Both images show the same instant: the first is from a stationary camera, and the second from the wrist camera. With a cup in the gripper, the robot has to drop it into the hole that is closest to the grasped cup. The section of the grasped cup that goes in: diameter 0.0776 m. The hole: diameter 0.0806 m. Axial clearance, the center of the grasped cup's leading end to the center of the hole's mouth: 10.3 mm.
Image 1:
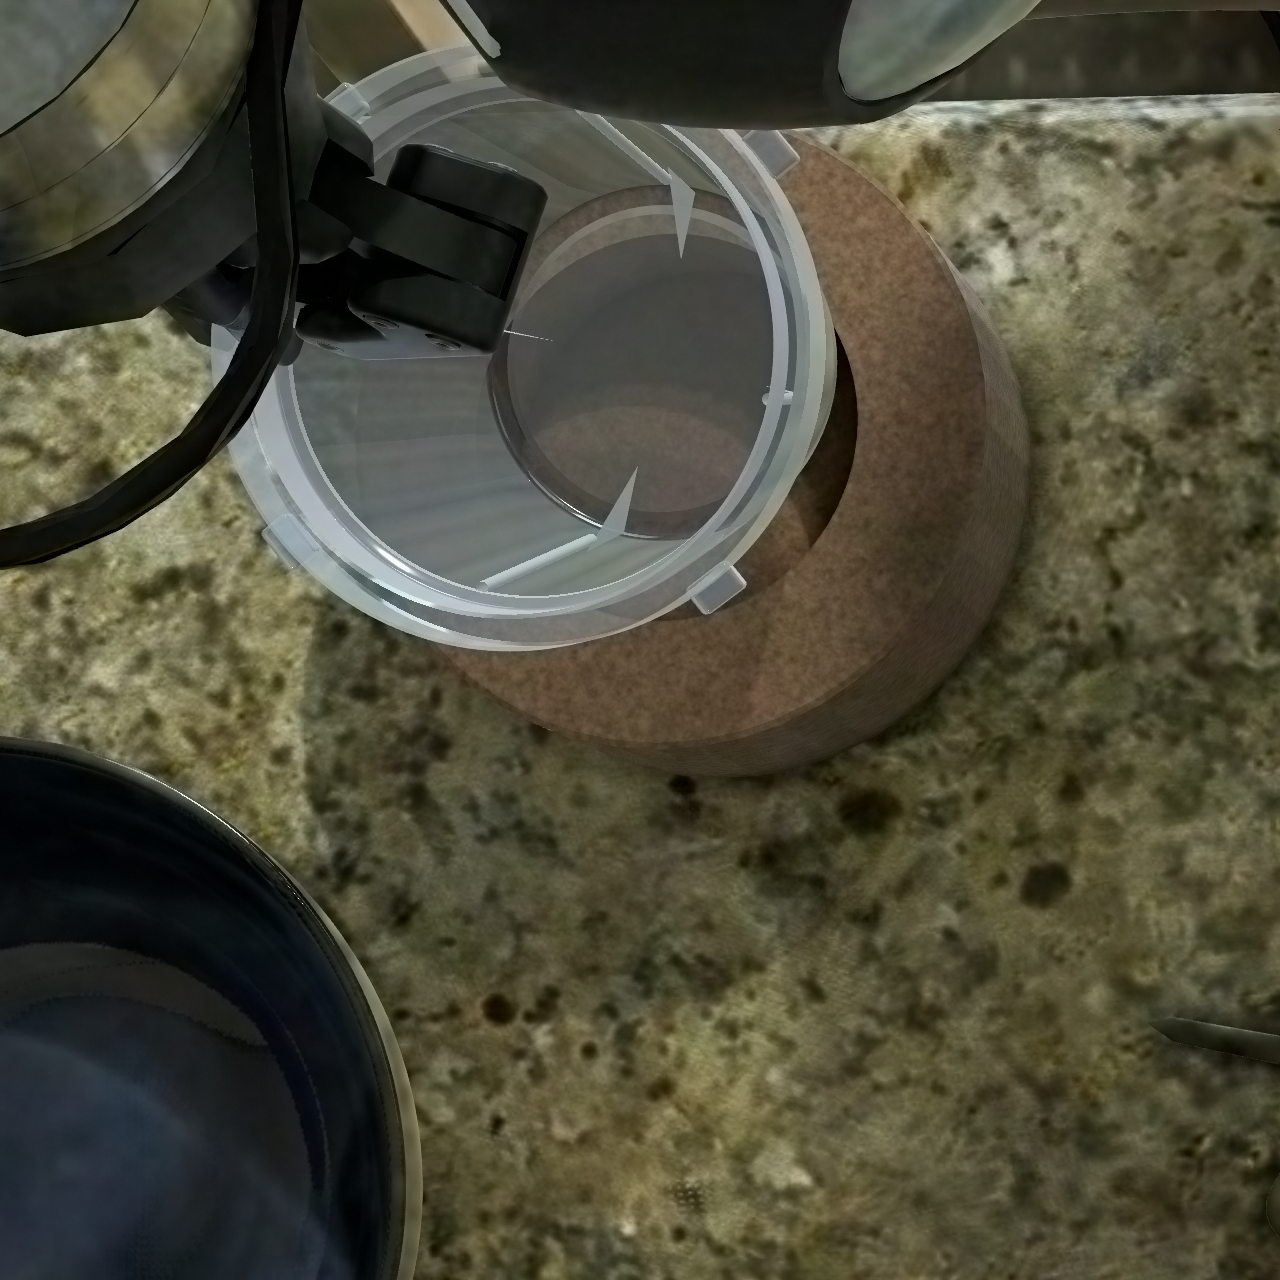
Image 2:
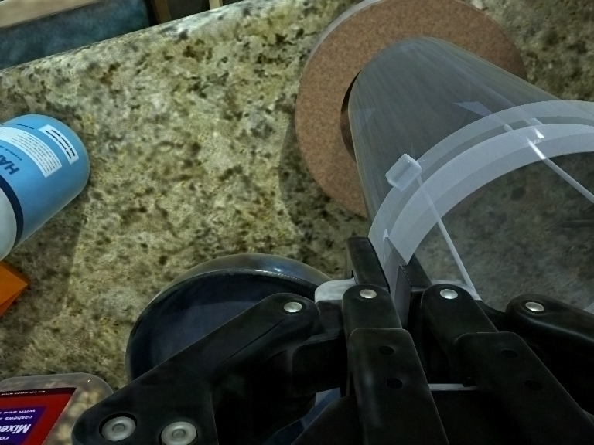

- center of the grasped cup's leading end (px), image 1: (662, 363)
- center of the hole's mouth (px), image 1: (664, 426)
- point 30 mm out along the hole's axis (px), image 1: (629, 400)
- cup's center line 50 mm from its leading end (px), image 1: (619, 358)
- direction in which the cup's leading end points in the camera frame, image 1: [0.17, -0.04, 0.98]
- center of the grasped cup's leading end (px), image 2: (412, 103)
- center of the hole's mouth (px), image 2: (410, 119)
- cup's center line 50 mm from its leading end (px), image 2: (439, 140)
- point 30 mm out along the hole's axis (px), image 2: (419, 132)
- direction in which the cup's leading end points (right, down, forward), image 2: [-0.07, -0.54, 0.84]
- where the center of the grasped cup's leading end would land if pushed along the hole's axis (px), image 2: (410, 99)
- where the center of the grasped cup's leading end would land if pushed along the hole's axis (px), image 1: (673, 373)
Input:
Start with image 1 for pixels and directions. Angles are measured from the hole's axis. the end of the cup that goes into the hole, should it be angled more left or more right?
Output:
right
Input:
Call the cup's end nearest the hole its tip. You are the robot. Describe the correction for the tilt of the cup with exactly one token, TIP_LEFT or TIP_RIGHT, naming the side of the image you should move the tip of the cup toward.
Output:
TIP_RIGHT
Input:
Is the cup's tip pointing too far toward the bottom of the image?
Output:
No
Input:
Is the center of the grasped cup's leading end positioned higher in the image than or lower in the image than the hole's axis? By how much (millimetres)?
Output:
higher, 11 mm
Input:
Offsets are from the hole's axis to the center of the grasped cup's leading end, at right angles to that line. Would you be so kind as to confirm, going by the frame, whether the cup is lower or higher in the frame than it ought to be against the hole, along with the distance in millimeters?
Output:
Higher, 11 mm
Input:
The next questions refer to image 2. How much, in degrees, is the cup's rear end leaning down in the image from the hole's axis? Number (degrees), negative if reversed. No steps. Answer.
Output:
+8
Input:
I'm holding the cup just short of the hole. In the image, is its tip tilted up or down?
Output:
Up
